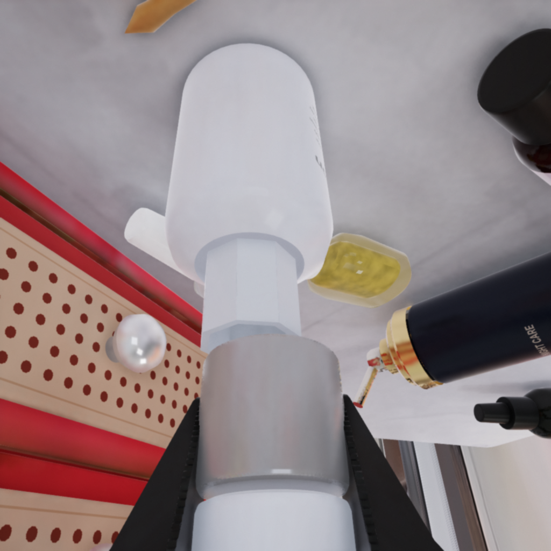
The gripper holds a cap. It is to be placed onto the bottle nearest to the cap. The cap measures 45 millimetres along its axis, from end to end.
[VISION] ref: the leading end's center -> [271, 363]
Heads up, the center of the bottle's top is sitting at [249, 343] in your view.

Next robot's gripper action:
Tilt the cap's rear end 2° away from the camera, pivoting on its leading end. Shift the cap 4 mm left and 2 mm away from the camera. Then slide it straight on.
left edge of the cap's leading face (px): [203, 364]
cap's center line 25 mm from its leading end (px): [273, 516]
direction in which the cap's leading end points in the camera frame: [-0.02, -0.80, 0.60]
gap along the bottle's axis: 5 mm
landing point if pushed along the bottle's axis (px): [270, 339]
